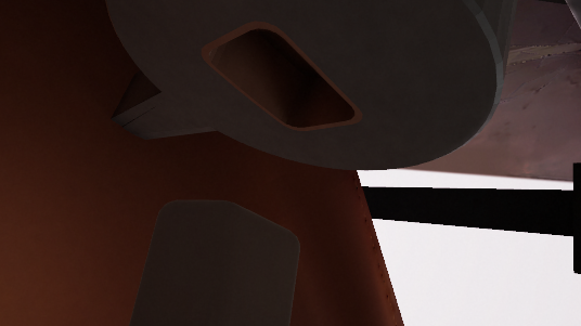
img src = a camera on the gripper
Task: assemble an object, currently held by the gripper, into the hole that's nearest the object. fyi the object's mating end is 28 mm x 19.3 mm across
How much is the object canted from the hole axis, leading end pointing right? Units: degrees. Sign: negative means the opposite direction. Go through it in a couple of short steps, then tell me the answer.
Leading end at (236, 215)
10 mm back along its center line: (226, 264)
If it were straight, that would be at (218, 262)
The difference has a component of 8.8 px right
At about 5.13 px/mm, that's 8.8 / 5.13 = 1.7 mm
Its tail end leans asin(1.7 / 10) = 10° that way, so its leading end points left
Answer: -10
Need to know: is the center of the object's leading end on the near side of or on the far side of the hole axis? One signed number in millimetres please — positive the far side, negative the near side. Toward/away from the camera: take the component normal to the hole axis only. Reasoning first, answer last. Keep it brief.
Leading end at (236, 215), hole at (281, 86)
Gap along the axis ≈ 27.7 mm
Pushed straight in, it lands at (279, 101)
Its miss has a component of 14.4 px to the far side
Scale that way ≈ 2.37 px/mm
Offset = 14.4 / 2.37 = 6.1 mm
Answer: 6.1
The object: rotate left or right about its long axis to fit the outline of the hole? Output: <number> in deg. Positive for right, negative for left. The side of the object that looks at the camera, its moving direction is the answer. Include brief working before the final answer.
Across its leading end, its midline runs from (205, 214) to (271, 216)
Matched to the hole, that would run from (211, 216) to (265, 213)
So it's rolled about 13° right
Answer: -13
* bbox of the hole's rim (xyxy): [199, 22, 363, 129]
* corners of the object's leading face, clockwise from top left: (160, 195), (230, 195), (303, 232), (240, 228)
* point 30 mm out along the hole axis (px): (230, 219)
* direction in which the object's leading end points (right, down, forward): [0.18, -0.94, 0.30]
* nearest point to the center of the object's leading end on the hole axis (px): (234, 207)
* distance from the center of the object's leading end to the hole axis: 6.1 mm
